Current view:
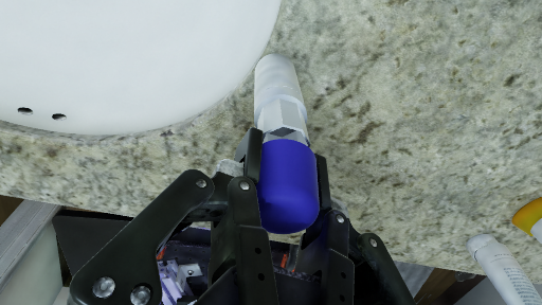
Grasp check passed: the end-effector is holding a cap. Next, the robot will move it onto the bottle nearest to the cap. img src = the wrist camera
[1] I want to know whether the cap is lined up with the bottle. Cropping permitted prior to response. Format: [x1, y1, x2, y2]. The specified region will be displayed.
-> [200, 90, 360, 250]
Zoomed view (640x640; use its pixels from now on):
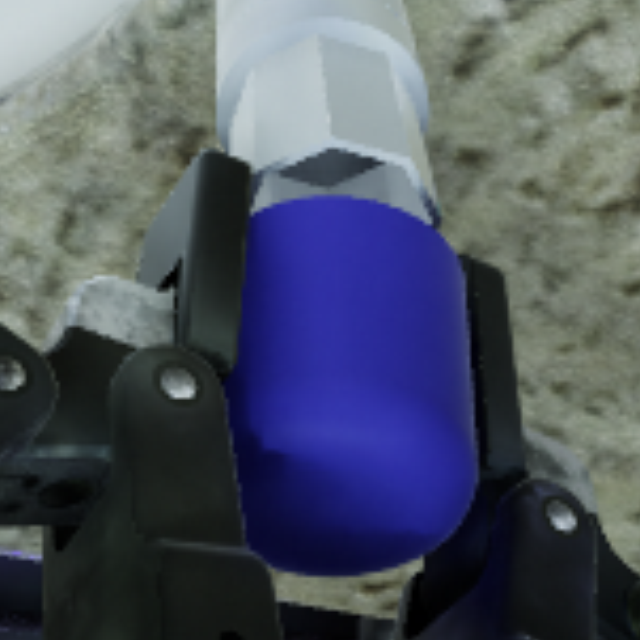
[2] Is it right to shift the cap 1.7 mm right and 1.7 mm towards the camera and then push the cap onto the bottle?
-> Not yet. Tilt the cap's back end 5 degrees right and 10 degrees towards the camera, pivoting on its leading end. Then make that move, and guide it straight on.
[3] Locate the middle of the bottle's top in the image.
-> [337, 228]
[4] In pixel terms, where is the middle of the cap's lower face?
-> [331, 292]
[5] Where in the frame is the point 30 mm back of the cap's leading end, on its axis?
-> [328, 477]
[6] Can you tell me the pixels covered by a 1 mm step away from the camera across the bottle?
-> 5.7
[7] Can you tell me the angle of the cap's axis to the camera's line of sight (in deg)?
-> 48 degrees
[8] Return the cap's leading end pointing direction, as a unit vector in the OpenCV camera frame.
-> [0.04, -0.71, 0.70]
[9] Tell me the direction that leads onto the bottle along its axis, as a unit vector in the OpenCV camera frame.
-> [-0.03, -0.58, 0.81]
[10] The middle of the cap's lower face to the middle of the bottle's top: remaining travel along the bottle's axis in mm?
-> 12.6 mm
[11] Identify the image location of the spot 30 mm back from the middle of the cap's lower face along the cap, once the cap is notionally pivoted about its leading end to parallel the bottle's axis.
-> [346, 448]
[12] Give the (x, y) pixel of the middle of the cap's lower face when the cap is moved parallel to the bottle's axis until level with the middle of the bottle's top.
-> [326, 239]
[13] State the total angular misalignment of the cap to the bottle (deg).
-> 11 degrees
